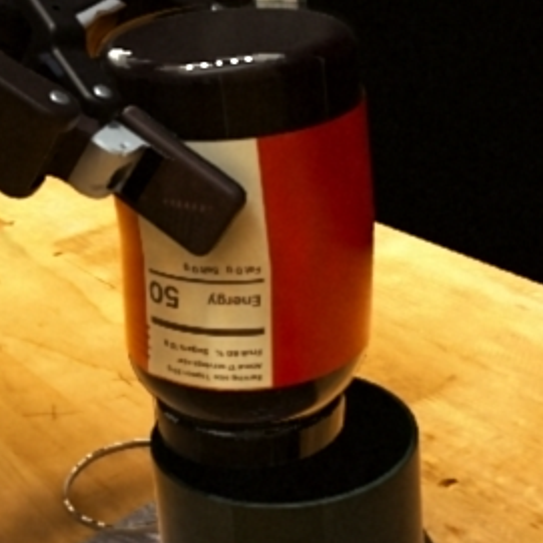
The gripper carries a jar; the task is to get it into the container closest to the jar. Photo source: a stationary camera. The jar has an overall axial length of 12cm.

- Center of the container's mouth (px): (281, 430)
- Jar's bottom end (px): (248, 417)
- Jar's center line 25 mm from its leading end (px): (243, 342)
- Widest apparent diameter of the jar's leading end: 188 px
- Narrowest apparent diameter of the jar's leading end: 97 px
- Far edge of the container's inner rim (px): (275, 370)
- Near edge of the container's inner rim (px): (289, 503)
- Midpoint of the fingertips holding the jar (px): (295, 193)
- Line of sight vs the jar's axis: 59°
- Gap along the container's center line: 3.9 mm
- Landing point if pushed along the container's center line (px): (249, 428)
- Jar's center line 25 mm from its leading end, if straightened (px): (241, 342)
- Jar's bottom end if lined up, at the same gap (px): (280, 418)
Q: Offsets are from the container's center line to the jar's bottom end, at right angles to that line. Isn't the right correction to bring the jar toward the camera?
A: Yes
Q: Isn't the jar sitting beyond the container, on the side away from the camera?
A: Yes
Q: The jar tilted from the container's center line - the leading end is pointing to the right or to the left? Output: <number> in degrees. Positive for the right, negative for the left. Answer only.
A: -1
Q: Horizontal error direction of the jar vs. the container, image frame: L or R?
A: L
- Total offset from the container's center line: 9.8 mm
